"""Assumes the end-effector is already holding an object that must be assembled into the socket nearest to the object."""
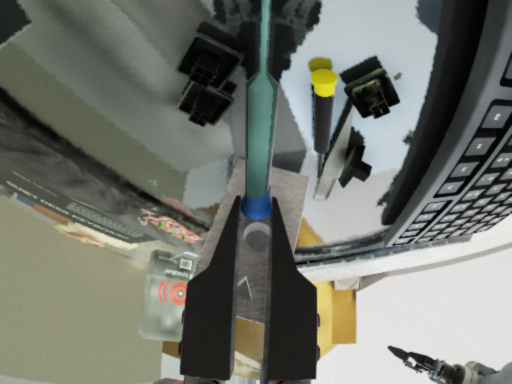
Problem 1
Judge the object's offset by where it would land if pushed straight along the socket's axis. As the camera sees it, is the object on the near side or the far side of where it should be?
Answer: the far side
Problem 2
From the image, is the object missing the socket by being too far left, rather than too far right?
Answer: Yes
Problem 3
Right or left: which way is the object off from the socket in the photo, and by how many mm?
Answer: Left, 1.7 mm
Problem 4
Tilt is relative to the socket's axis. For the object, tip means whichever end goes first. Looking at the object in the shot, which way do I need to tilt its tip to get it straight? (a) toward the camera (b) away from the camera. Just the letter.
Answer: b
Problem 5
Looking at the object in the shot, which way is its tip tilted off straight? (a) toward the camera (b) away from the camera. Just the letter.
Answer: a
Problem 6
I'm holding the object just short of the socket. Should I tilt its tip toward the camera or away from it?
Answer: Away from the camera.
